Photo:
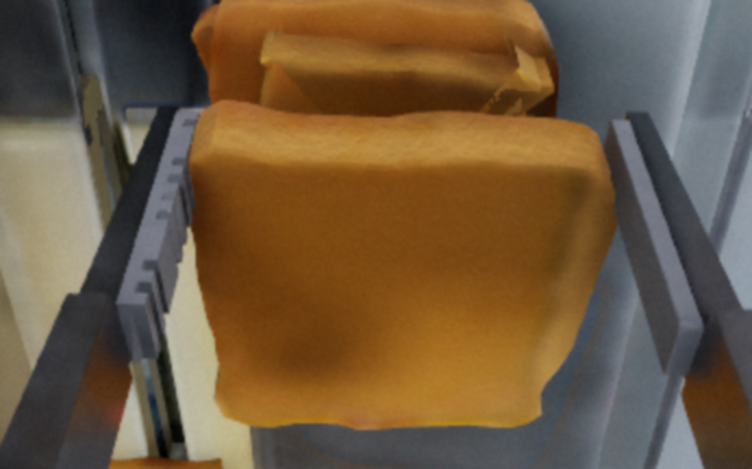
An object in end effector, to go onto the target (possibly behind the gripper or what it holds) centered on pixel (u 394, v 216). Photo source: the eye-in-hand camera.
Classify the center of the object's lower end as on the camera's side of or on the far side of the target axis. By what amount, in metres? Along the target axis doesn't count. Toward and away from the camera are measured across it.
far side, 0.0038 m
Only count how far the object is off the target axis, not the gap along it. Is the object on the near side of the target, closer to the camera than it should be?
No
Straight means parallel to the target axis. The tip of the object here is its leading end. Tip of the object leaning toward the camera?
Yes
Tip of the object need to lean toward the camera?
No
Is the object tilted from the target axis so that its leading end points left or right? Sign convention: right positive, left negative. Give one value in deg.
0
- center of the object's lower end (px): (389, 265)
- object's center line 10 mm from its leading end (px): (389, 306)
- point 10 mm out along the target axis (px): (395, 248)
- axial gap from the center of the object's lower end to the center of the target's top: 0.0109 m
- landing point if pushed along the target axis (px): (388, 230)
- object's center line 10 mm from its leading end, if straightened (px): (389, 300)
